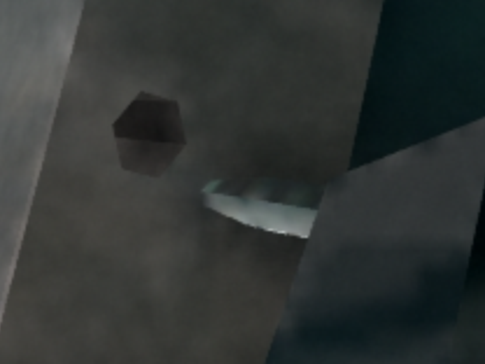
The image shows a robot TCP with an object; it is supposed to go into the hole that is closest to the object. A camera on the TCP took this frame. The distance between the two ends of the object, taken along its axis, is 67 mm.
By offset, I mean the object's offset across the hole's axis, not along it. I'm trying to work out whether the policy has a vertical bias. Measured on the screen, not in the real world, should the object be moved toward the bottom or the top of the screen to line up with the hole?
Top
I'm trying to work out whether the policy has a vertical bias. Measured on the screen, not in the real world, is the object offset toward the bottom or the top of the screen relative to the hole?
Bottom
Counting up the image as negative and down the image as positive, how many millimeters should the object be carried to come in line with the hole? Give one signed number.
-4.2 mm
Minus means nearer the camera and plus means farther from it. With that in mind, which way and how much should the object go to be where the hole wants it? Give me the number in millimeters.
-5.8 mm
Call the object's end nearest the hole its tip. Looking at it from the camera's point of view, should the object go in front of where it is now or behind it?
front
